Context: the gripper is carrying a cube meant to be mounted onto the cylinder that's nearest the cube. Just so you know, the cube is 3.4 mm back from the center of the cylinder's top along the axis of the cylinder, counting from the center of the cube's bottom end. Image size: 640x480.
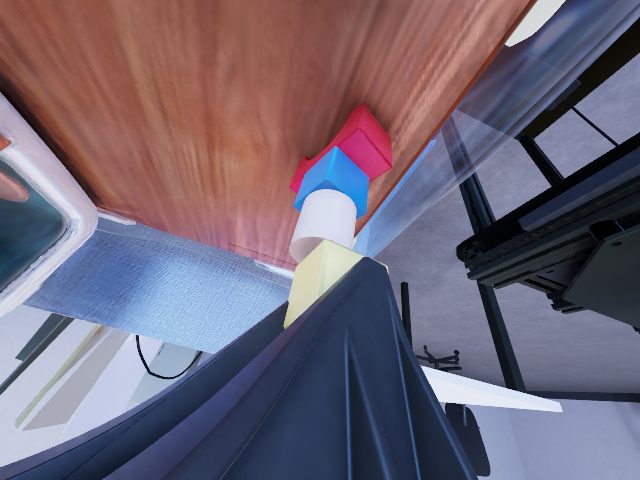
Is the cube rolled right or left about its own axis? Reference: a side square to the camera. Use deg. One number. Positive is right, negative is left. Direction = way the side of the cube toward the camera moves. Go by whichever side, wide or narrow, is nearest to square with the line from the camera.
30
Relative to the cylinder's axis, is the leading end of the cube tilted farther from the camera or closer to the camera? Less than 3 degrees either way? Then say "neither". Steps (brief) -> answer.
If it were straight, the cube would be seen about 59° from end-on
It's seen about 59° from end-on
Its back end leans 59 - 59 = 0°
Final answer: neither
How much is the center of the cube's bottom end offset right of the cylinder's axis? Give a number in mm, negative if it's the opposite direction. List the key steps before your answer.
Leading end at (339, 266), cylinder at (319, 256)
Gap along the axis ≈ 3.4 mm
Pushed straight on, it lands at (340, 259)
Its miss has a component of 20.9 px right
Scale that way ≈ 2.22 px/mm
Offset = 20.9 / 2.22 = 9.4 mm
Final answer: 9.4
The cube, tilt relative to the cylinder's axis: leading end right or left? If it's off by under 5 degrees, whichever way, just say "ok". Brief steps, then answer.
Leading end at (339, 266)
10 mm back along its center line: (337, 287)
If it were straight, that would be at (336, 286)
The difference has a component of 1.2 px right
At about 2.44 px/mm, that's 1.2 / 2.44 = 0.5 mm
Its back end leans asin(0.5 / 10) = 3° that way, so its leading end points left
Final answer: ok
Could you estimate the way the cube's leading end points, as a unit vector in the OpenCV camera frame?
[0.13, -0.79, 0.60]
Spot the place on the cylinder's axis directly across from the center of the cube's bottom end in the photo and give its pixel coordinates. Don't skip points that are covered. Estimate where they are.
(318, 262)
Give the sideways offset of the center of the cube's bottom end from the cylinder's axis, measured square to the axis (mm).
9.4
